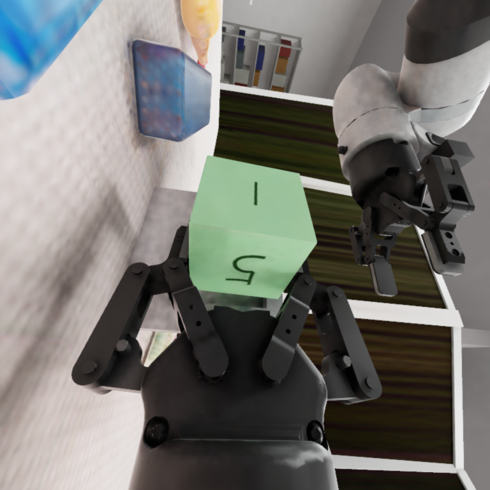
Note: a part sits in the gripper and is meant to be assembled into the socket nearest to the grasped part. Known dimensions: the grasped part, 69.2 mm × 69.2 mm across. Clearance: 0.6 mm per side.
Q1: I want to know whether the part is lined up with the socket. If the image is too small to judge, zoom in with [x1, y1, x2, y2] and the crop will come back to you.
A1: [130, 120, 340, 330]
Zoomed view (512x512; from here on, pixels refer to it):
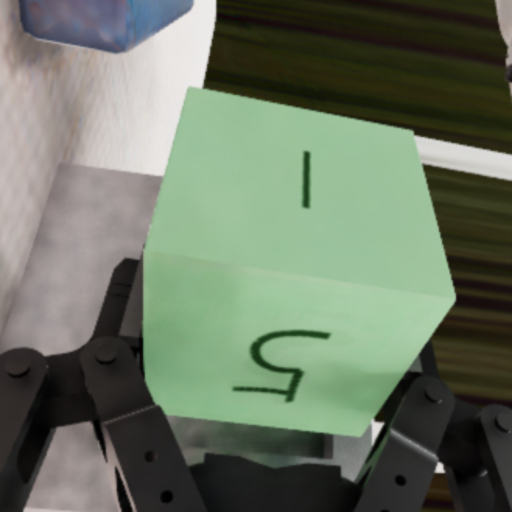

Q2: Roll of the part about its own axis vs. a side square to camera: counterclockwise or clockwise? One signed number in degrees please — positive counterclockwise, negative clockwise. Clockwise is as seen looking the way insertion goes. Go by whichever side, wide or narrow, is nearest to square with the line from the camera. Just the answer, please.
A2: 10

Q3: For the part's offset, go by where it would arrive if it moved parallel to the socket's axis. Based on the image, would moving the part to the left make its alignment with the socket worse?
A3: No

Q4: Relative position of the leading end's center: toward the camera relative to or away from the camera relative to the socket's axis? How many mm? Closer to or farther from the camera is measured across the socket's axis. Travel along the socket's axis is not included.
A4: away, 3.4 mm

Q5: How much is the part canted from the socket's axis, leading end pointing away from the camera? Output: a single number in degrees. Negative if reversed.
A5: -14

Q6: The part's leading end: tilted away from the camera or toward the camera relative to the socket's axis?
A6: toward
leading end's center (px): x=259, y=336
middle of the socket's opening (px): x=240, y=353
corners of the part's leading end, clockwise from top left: x=175, y=253, x=347, y=280, x=361, y=438, x=141, y=412
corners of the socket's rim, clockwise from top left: x=159, y=260, x=335, y=281, x=333, y=459, x=124, y=441
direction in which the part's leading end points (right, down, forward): [-0.20, 0.63, 0.75]
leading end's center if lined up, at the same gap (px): x=242, y=342
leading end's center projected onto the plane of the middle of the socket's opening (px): x=256, y=348
